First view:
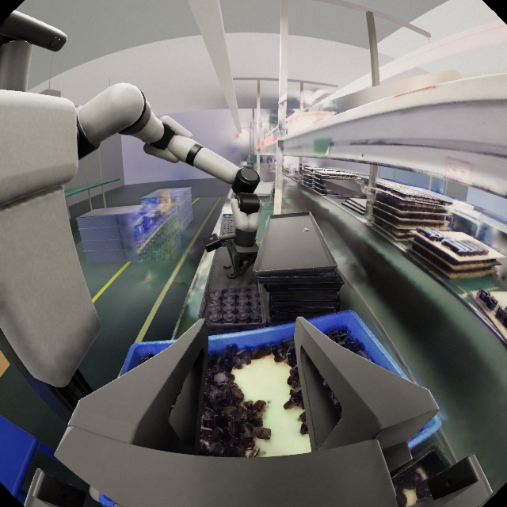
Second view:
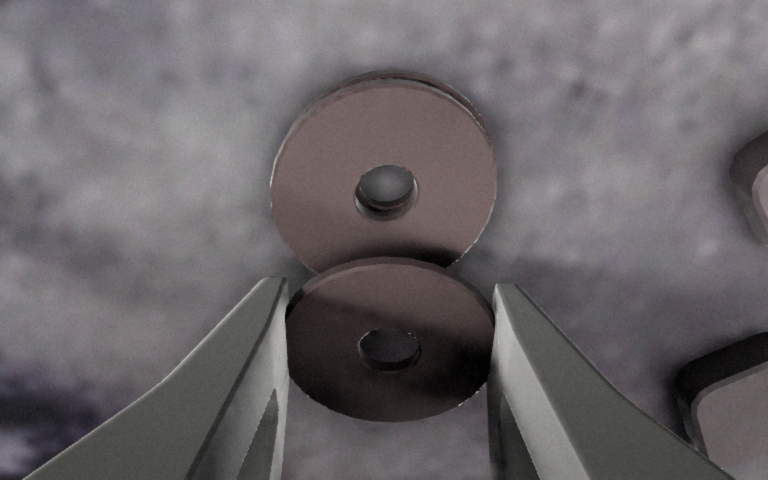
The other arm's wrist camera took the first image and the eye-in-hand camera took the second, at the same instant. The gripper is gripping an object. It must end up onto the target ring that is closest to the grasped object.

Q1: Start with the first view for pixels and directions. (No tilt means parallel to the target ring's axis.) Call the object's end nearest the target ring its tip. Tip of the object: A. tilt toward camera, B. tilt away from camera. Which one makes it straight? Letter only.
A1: A
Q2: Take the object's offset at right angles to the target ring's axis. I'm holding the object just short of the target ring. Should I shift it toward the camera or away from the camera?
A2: I should shift it toward the camera.
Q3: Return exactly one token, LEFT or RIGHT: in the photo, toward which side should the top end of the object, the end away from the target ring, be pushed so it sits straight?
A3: LEFT
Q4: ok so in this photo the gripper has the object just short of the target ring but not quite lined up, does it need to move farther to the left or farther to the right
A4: farther to the left
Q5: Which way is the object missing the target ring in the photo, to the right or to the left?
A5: It's missing it to the right.
